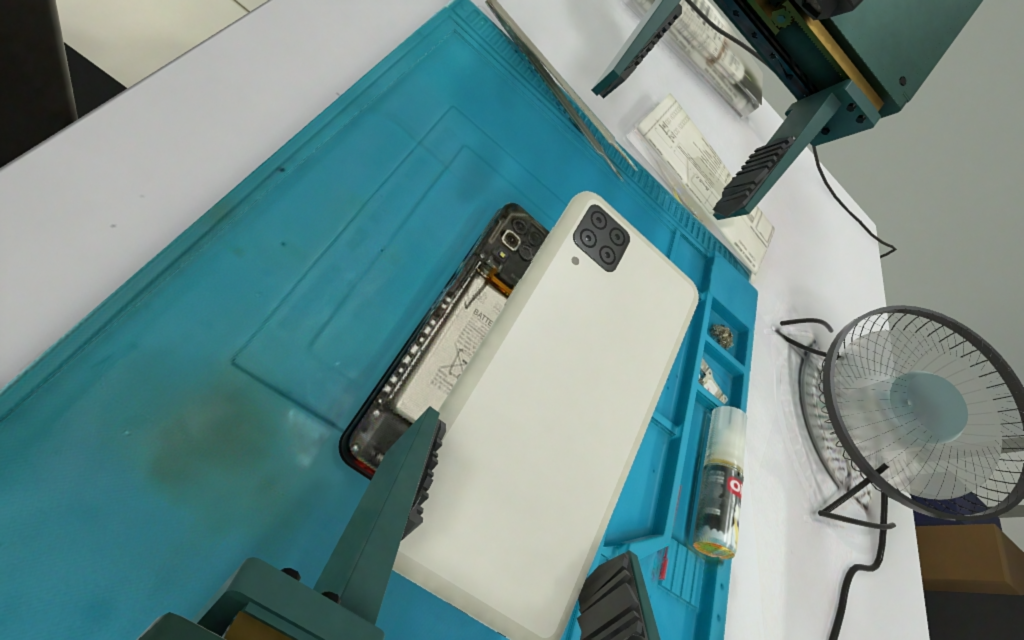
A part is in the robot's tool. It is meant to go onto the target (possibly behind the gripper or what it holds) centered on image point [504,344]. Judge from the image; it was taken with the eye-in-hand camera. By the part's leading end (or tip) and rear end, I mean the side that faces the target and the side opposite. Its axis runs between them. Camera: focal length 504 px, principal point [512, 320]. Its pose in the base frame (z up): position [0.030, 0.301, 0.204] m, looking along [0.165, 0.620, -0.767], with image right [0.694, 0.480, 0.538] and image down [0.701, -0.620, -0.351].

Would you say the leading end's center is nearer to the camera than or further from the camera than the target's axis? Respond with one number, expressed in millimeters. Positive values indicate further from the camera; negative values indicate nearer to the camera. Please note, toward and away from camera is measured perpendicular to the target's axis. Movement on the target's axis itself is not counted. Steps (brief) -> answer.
Leading end at [562, 390], target at [504, 344]
Gap along the axis ≈ 38.7 mm
Pushed straight on, it lands at [510, 411]
Its miss has a component of 23.4 px nearer to the camera
Scale that way ≈ 1.73 px/mm
Offset = 23.4 / 1.73 = 13.5 mm
Answer: -13.5
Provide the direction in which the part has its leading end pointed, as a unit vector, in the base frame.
[-0.01, 0.18, -0.98]
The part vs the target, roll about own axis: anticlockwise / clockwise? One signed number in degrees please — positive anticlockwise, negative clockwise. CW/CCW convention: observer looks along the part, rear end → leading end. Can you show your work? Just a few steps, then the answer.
Across its leading end, its midline runs from [452, 605] to [638, 243]
Matched to the target, that would run from [451, 604] to [639, 244]
So it's rolled about 0°
Answer: 0
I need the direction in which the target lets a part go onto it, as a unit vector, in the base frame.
[0.00, 0.00, -1.00]
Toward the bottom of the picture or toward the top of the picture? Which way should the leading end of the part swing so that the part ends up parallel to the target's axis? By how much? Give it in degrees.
down, 5 deg
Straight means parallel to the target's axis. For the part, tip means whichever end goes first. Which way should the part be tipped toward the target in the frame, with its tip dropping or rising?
dropping
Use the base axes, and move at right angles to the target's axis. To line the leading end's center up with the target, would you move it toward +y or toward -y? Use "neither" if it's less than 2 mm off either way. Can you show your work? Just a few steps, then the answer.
Move toward the bottom of the picture ≈ -28.9 mm, along [0.92, -0.40, 0.00]
Move further from the camera ≈ 13.5 mm, along [0.40, 0.92, 0.00]
y: -28.9 × -0.4 + 13.5 × 0.92 = 24.0 mm
Answer: +y
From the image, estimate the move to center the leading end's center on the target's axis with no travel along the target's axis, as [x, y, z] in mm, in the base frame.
[-21.1, 23.9, 0.0]
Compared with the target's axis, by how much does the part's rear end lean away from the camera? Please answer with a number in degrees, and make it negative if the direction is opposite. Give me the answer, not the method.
-9
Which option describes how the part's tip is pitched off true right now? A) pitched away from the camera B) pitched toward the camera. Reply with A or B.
A
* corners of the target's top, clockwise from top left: [511, 195], [606, 280], [493, 552], [337, 449]
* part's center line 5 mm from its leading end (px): [569, 389]
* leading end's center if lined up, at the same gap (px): [552, 315]
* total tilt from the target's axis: 10 deg
